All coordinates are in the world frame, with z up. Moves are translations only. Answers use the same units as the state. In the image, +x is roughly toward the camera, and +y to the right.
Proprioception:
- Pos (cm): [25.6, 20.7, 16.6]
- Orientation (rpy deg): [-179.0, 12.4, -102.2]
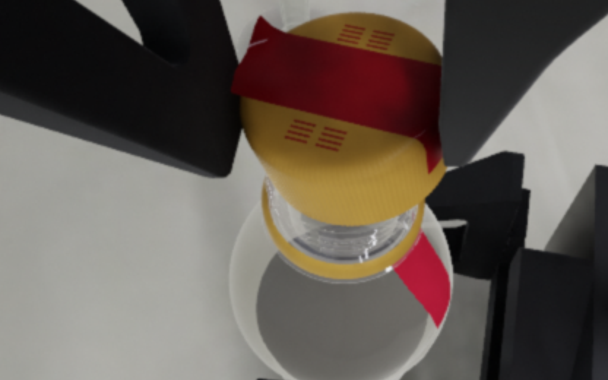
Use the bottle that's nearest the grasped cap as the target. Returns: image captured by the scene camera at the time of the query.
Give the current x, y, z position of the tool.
[25.6, 20.7, 16.6]
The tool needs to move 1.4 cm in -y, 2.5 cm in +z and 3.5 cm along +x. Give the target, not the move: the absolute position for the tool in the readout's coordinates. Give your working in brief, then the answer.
Now at [25.6, 20.7, 16.6]
Move by [3.5, -1.4, 2.5]
x: 25.6 + 3.5 = 29.1
y: 20.7 - 1.4 = 19.3
z: 16.6 + 2.5 = 19.1
Answer: [29.1, 19.3, 19.1]
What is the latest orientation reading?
[-179.0, 12.4, -102.2]
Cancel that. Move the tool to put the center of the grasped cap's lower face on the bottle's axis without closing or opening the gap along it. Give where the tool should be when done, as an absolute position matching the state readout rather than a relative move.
[25.6, 20.5, 16.6]
